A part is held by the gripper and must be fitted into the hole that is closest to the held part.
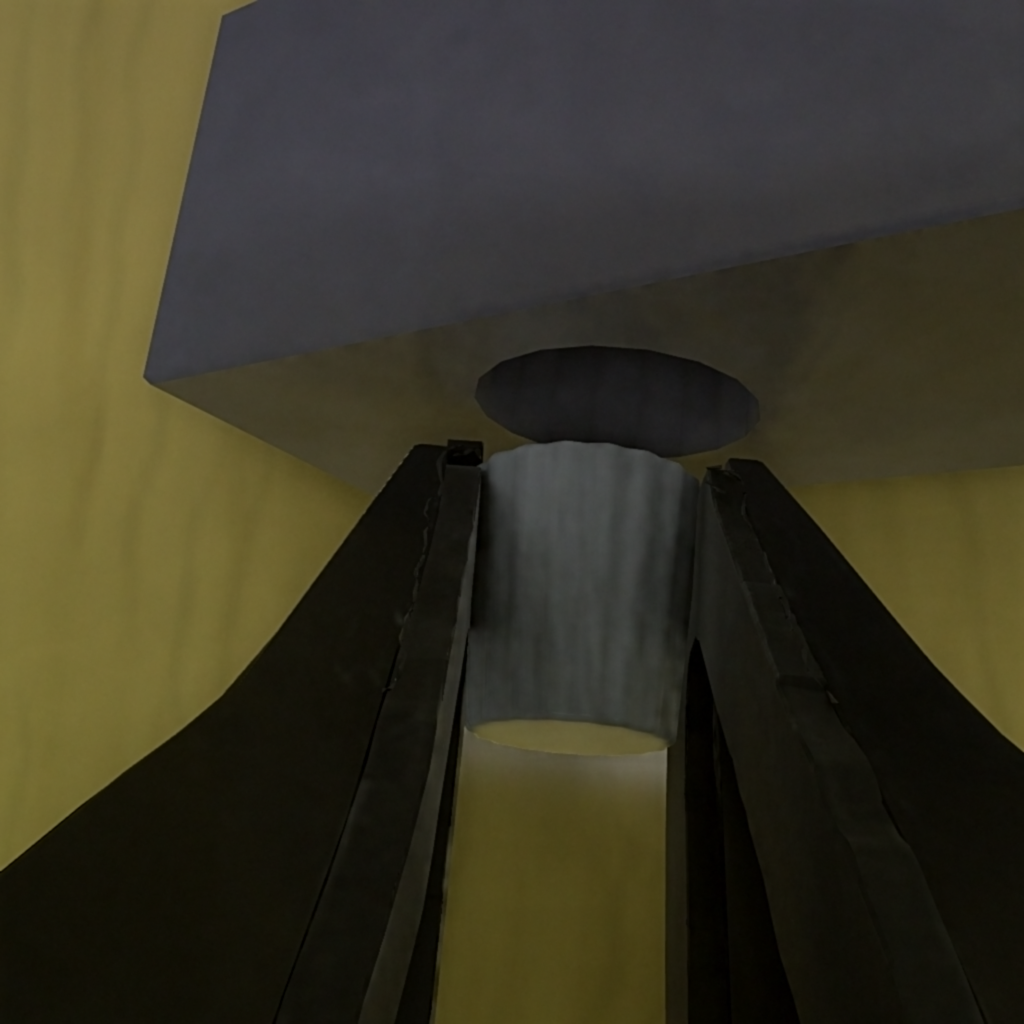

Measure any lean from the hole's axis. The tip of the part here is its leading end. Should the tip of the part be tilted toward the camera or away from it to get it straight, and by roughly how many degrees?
Toward the camera, 2.6°

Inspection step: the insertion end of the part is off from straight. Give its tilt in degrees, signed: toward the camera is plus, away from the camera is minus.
-2.6°

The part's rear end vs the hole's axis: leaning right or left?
right

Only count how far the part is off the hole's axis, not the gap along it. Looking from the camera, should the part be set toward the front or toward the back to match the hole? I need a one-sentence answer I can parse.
It should be set toward the front.

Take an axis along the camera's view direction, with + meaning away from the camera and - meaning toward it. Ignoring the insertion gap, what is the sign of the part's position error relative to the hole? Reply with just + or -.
+

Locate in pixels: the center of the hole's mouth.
x=615, y=408

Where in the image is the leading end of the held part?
x=586, y=483

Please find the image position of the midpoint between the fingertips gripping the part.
x=583, y=514

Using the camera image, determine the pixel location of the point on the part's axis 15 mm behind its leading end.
x=573, y=679

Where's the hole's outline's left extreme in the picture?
x=474, y=396

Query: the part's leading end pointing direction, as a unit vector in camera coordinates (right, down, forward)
[0.08, -0.94, 0.34]

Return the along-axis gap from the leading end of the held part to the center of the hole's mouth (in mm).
5 mm

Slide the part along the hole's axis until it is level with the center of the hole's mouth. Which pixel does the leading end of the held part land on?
x=591, y=428
